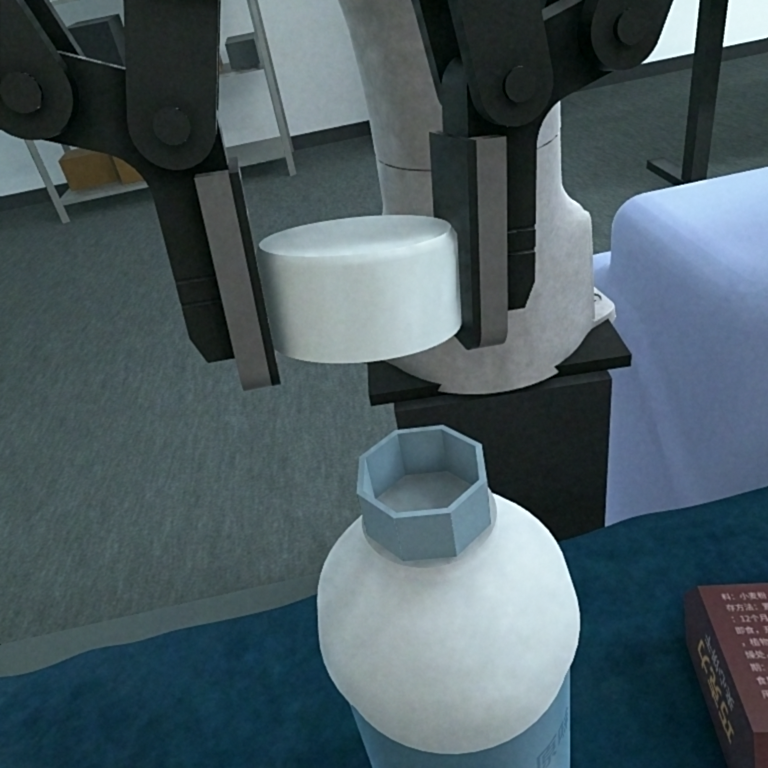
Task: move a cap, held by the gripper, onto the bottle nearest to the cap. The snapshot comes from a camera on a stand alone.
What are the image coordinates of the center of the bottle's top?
[420, 468]
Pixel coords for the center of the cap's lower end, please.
[365, 326]
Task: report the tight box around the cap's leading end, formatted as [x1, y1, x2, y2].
[269, 298, 461, 363]
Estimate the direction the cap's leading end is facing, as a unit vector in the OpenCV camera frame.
[0.09, 0.91, 0.40]
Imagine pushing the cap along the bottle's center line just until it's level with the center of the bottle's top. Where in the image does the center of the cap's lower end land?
[396, 475]
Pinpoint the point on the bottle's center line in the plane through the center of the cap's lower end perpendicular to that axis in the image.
[393, 319]
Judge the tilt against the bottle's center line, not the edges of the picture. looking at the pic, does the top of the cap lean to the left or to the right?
right
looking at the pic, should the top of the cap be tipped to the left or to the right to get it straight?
left
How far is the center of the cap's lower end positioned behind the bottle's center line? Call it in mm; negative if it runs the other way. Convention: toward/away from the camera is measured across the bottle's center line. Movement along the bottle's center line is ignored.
-0.8
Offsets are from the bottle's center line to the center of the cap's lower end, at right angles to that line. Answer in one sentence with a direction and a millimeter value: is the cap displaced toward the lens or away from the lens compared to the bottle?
It is displaced 0.8 mm toward the lens.
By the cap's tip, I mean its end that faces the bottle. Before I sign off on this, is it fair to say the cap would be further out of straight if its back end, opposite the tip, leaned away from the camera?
Yes
